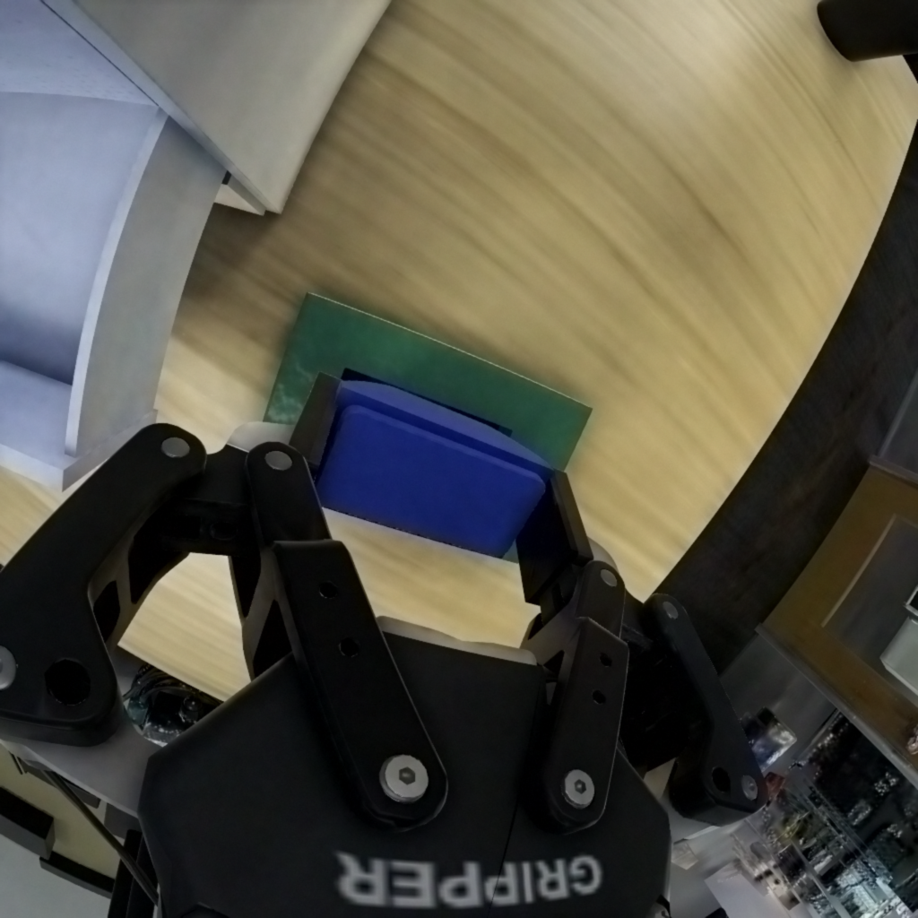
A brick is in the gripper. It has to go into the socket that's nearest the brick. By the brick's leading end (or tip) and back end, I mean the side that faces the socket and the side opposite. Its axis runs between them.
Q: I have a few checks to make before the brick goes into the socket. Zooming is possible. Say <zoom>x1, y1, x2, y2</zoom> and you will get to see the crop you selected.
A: <zoom>130, 230, 540, 640</zoom>
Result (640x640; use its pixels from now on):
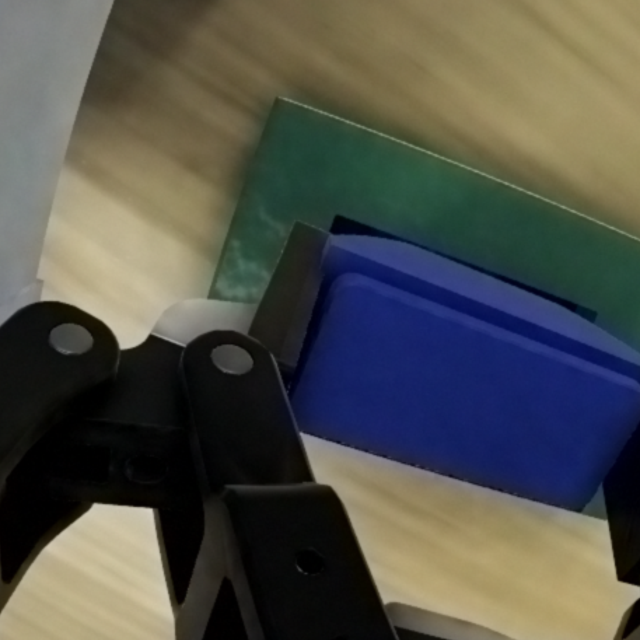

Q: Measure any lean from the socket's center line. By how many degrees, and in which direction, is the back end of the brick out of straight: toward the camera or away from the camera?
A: 8°, away from the camera

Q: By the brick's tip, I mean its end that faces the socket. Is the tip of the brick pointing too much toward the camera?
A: Yes

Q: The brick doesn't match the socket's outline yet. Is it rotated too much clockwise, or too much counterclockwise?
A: It's rotated too much clockwise.

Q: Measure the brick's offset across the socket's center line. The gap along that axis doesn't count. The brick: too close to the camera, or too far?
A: Too close

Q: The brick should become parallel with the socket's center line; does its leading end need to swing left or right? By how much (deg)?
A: Right, 1 degree

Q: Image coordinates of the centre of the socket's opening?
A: (445, 331)

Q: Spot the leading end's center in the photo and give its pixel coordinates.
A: (451, 348)

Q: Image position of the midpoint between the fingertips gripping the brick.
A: (474, 328)

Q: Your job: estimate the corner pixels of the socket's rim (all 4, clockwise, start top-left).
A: (335, 213), (598, 312), (543, 434), (287, 351)

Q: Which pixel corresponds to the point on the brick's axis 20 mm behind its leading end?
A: (472, 399)

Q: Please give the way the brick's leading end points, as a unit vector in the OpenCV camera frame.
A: [-0.24, -0.43, 0.87]

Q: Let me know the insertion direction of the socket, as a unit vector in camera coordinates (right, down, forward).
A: [-0.19, -0.32, 0.93]

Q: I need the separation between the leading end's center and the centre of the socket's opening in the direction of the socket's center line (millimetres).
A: 26 mm

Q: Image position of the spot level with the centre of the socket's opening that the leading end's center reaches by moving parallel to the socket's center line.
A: (438, 314)
